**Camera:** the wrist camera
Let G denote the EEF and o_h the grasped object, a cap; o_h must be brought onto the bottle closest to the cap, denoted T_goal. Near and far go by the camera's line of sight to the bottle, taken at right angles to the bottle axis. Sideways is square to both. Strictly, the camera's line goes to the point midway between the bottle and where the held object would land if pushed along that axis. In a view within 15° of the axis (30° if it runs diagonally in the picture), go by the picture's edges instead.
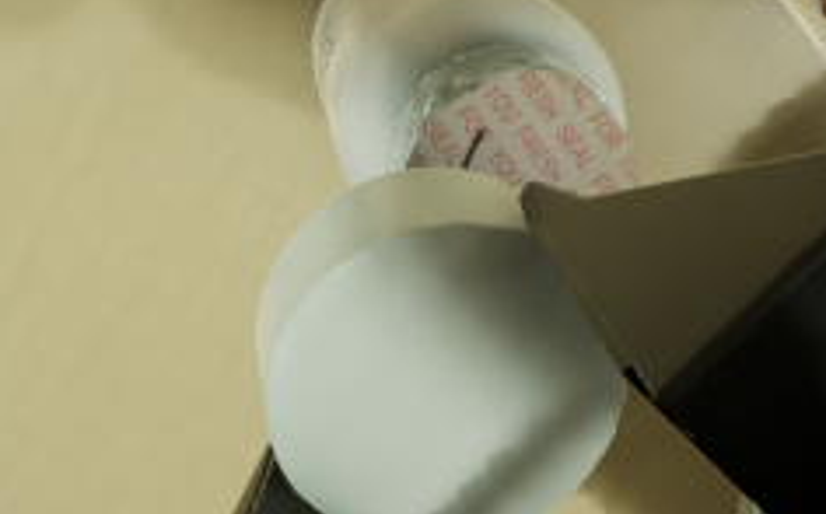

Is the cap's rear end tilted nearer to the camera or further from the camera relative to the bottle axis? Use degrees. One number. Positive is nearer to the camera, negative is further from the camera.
-1

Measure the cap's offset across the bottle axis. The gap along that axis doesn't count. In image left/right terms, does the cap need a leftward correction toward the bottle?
No
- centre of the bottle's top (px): x=525, y=190
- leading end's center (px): x=424, y=322
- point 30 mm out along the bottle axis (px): x=586, y=280
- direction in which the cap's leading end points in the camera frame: [-0.12, -0.24, 0.96]
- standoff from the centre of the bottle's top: 22.7 mm
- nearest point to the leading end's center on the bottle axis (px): x=569, y=255
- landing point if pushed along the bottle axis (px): x=398, y=249
